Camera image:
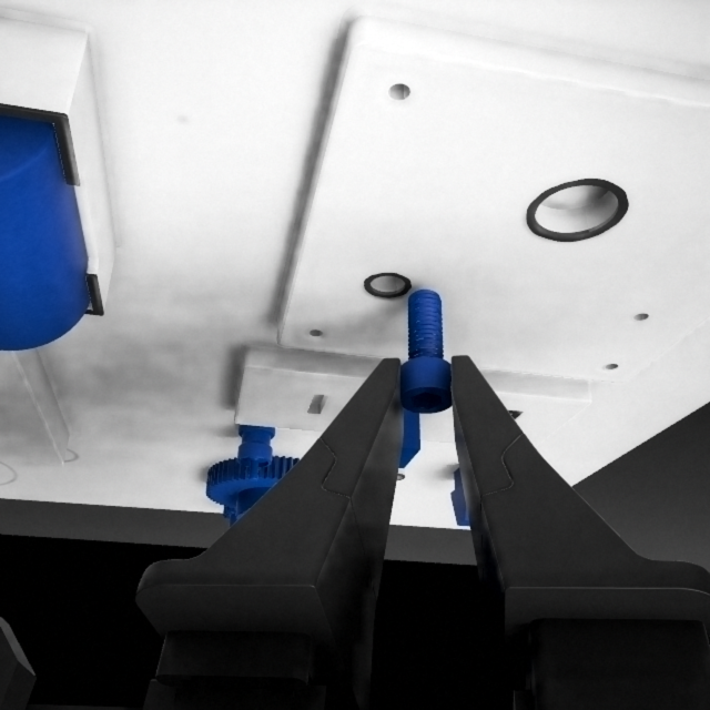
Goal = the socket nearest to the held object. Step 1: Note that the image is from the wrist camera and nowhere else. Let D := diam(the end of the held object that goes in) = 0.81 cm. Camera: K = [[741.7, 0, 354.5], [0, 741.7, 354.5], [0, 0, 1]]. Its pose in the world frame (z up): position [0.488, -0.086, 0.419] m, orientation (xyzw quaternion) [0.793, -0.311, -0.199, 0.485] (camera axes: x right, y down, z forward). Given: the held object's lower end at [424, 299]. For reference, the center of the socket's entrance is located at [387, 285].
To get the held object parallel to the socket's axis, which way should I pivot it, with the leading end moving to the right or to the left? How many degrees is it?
1° left
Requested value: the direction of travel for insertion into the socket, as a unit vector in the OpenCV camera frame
[0.01, -0.89, 0.45]
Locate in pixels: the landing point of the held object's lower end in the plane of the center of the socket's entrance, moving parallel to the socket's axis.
[424, 282]
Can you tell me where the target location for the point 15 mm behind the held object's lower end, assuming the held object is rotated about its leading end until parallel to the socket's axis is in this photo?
[426, 354]
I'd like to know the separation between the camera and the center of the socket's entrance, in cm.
18.6 cm
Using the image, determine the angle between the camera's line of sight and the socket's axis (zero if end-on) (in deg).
58
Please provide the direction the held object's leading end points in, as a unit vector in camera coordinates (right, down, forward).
[0.03, -0.84, 0.54]
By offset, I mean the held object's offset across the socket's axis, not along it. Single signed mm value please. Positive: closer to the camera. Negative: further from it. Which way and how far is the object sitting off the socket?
0.8
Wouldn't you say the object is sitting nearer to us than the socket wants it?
Yes
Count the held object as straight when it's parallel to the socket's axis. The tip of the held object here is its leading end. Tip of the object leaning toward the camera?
No
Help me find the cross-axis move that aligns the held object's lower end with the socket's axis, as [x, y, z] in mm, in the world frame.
[-7.5, 5.1, 0.0]
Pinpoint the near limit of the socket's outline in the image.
[387, 275]
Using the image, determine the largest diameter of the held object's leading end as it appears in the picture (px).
33
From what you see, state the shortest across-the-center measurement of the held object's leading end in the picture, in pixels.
20
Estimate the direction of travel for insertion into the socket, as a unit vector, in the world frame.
[0.00, 0.00, -1.00]
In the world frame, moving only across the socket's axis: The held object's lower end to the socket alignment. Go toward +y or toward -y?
+y
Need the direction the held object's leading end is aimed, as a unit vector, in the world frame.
[-0.06, -0.08, -0.99]
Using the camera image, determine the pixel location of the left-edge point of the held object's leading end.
[407, 299]
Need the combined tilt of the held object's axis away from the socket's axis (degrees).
6
